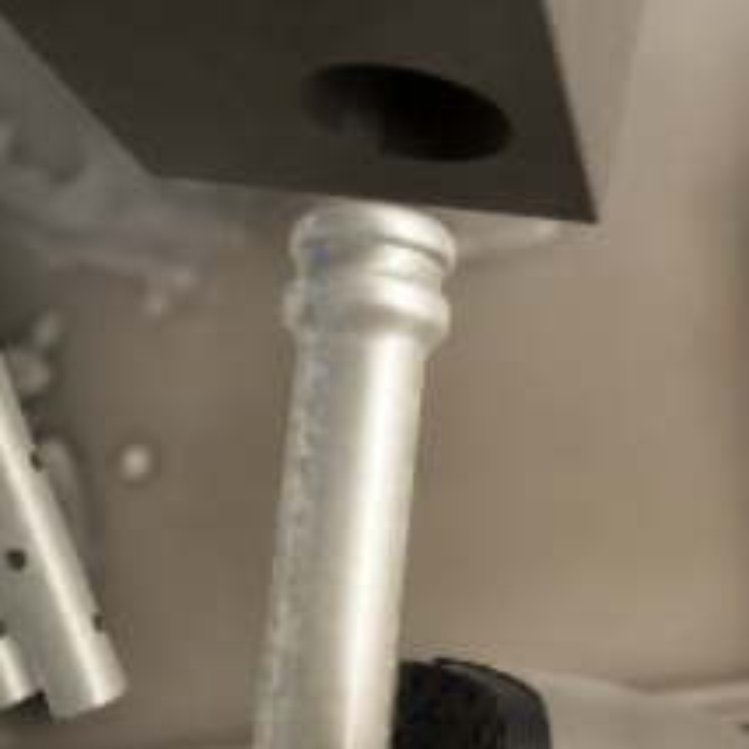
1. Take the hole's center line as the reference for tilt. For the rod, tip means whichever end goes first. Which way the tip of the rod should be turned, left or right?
It should be turned to the right.

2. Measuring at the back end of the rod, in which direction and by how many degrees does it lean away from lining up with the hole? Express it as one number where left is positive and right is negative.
-6°

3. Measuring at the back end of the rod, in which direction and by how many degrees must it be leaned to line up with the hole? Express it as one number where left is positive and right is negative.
+6°
